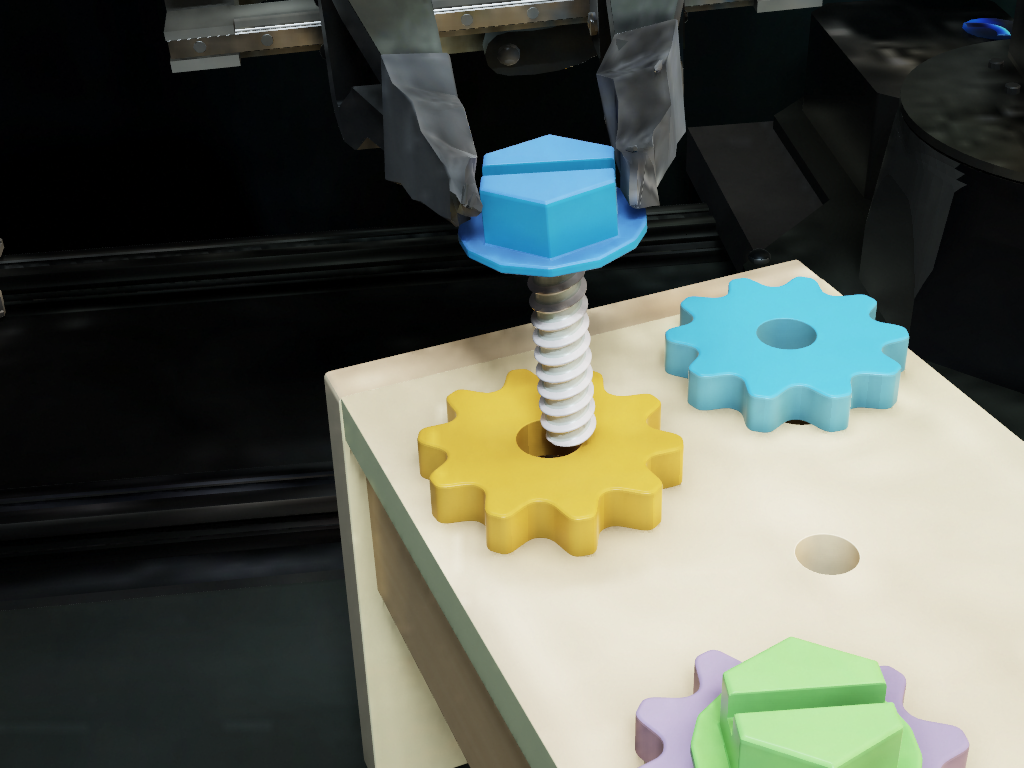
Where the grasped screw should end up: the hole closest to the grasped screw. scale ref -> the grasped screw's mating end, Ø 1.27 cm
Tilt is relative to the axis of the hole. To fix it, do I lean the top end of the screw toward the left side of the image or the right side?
Right side

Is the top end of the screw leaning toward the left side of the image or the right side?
Left side

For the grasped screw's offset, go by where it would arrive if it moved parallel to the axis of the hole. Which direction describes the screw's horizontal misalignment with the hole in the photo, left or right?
Right

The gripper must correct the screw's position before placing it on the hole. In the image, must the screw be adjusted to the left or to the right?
To the left

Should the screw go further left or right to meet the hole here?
left

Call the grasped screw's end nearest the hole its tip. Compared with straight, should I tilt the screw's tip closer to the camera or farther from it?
Closer to the camera.

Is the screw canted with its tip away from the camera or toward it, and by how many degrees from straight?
Tip away from the camera, 2°
